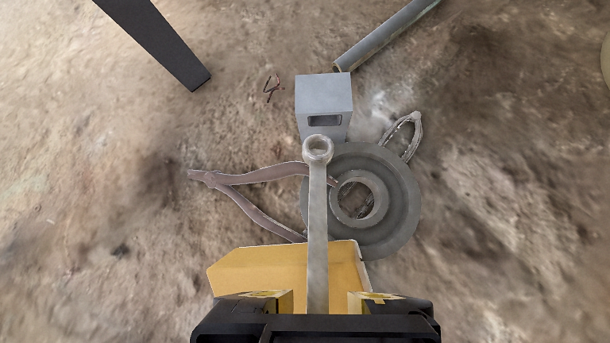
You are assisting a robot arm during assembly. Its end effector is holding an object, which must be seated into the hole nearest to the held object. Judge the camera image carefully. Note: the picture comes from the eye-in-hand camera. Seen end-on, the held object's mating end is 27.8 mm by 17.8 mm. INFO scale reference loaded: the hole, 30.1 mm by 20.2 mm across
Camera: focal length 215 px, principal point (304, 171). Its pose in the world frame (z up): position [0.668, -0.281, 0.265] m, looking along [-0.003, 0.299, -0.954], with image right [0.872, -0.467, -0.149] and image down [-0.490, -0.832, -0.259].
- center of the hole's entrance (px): (324, 120)
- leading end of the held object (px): (317, 138)
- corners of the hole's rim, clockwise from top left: (308, 116), (341, 114), (339, 125), (309, 126)
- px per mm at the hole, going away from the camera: 0.5
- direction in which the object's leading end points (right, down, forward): [0.01, -0.88, 0.47]
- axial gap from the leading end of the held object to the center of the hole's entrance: 20 mm
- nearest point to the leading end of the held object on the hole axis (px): (325, 140)
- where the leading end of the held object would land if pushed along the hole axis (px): (316, 118)
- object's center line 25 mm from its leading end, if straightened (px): (318, 164)
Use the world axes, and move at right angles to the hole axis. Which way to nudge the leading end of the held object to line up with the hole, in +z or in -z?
-z
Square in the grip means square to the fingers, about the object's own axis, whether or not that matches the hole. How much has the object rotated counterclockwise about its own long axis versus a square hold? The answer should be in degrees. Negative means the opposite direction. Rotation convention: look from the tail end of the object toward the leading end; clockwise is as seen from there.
-6
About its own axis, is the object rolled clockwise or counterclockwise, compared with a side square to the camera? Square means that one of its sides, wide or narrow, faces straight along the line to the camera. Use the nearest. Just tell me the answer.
clockwise
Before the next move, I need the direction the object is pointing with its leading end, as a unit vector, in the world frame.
[0.44, 0.87, -0.23]
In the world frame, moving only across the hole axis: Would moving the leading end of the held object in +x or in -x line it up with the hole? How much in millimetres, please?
6 mm +x
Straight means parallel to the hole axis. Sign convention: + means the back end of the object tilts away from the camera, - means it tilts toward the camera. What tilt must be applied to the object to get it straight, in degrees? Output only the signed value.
+13
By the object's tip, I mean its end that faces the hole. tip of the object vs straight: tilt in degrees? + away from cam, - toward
+13°
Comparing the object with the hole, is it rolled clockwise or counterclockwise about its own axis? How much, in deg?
7 degrees clockwise
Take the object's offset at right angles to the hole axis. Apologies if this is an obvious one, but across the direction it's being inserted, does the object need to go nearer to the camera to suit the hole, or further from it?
further
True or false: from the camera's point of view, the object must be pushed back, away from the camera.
True
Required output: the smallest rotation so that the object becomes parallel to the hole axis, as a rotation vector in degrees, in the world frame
[12, -6, -1]
